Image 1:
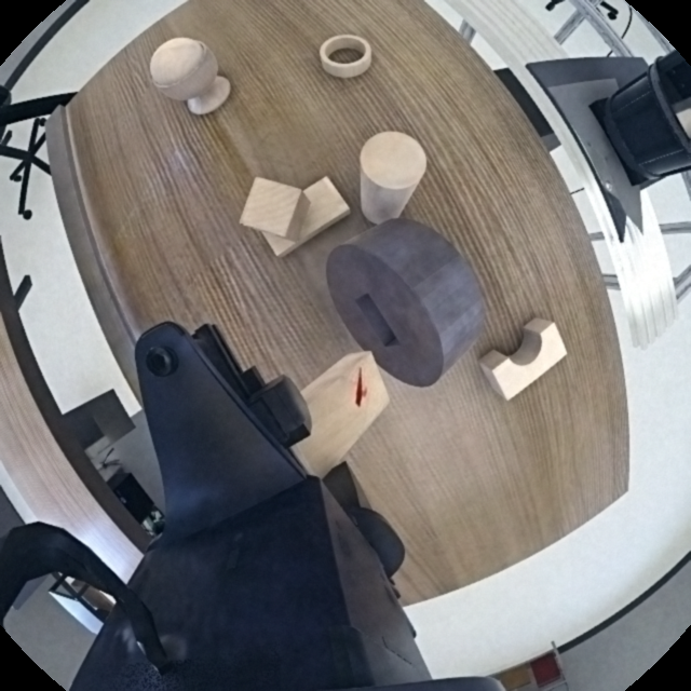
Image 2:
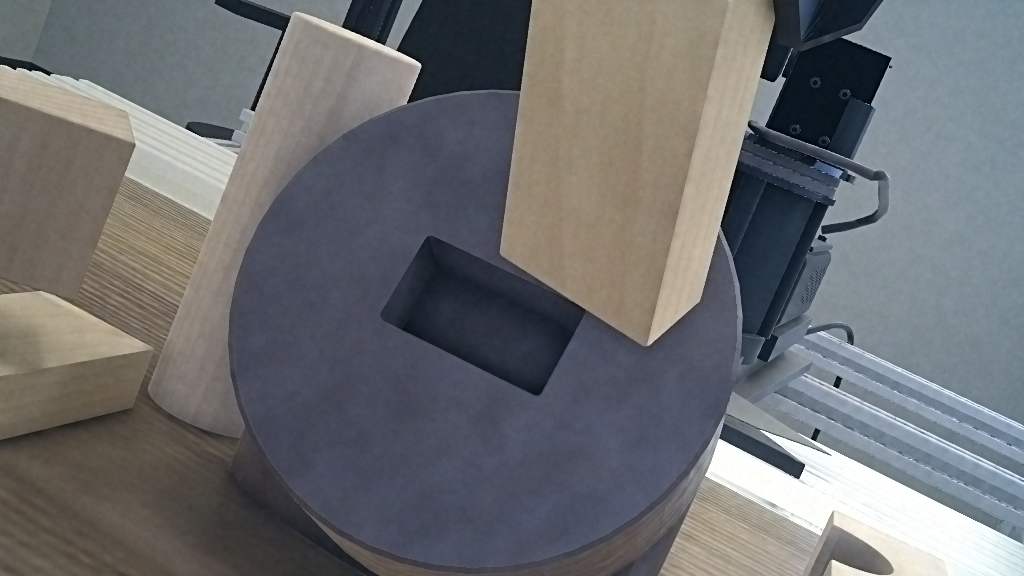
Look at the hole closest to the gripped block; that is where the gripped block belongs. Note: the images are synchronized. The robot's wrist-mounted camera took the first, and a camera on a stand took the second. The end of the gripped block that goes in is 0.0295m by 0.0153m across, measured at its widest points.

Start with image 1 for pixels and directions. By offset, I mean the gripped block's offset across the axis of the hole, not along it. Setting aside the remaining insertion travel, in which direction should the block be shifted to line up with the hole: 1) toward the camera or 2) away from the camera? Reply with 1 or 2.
2
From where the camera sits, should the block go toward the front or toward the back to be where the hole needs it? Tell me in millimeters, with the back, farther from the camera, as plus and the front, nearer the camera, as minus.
+2 mm
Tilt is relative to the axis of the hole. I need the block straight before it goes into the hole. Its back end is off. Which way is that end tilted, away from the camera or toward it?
Toward the camera.
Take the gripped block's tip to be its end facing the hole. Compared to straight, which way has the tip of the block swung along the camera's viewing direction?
Away from the camera
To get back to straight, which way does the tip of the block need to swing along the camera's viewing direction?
Toward the camera
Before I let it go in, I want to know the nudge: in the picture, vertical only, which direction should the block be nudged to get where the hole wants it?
Up
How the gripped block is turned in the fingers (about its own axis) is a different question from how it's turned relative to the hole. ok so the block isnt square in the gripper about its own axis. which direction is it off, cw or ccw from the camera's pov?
cw
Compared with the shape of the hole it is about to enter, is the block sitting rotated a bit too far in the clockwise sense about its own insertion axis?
Yes
